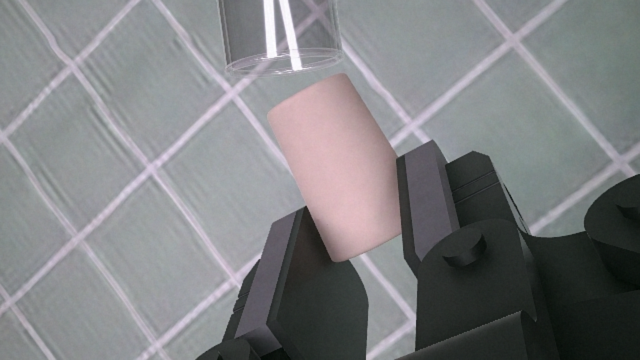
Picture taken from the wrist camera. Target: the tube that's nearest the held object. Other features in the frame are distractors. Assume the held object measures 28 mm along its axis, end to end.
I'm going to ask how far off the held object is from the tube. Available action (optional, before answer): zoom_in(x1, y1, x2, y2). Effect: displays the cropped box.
zoom_in(150, 0, 490, 340)
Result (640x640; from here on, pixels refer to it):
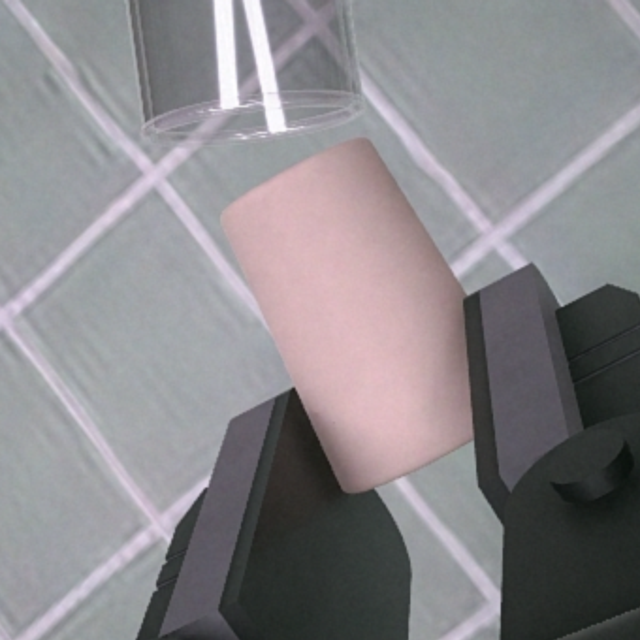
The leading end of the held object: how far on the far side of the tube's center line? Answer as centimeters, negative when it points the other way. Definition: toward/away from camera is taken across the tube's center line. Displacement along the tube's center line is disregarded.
0.43
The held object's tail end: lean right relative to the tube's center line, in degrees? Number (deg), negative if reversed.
20
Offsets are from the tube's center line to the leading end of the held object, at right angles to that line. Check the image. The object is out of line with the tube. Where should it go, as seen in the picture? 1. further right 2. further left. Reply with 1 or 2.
2
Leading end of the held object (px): (292, 175)
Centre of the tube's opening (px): (255, 127)
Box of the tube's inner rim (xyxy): [157, 107, 352, 145]
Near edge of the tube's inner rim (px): (251, 112)
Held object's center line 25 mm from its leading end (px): (422, 418)
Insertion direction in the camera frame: [-0.13, -0.99, -0.02]
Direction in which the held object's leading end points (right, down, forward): [-0.47, -0.88, -0.01]
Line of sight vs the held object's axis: 84 degrees
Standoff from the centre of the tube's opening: 0.41 cm
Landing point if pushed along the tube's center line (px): (286, 130)
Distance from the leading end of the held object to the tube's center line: 0.51 cm
